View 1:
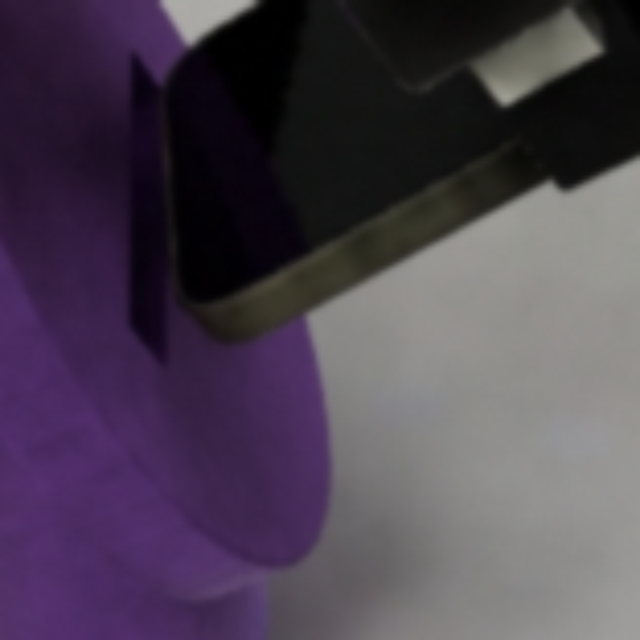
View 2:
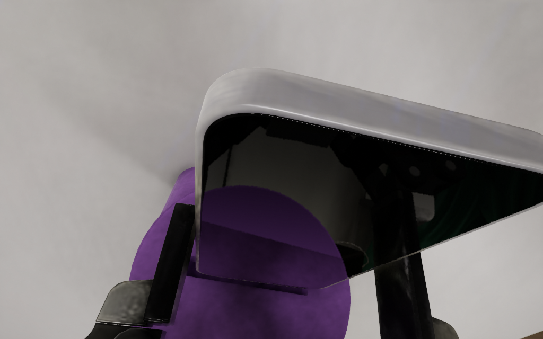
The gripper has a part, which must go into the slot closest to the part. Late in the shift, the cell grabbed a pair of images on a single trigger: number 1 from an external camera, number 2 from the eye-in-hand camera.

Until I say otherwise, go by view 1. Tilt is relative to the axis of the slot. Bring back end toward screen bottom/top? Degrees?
Toward screen bottom, 4°

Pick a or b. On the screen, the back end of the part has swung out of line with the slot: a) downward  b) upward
b

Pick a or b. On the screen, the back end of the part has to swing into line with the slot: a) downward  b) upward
a

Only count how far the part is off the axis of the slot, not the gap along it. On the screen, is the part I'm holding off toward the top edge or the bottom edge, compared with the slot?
bottom

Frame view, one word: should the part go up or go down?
up

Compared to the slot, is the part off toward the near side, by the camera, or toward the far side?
Toward the near side, 4.2 mm.
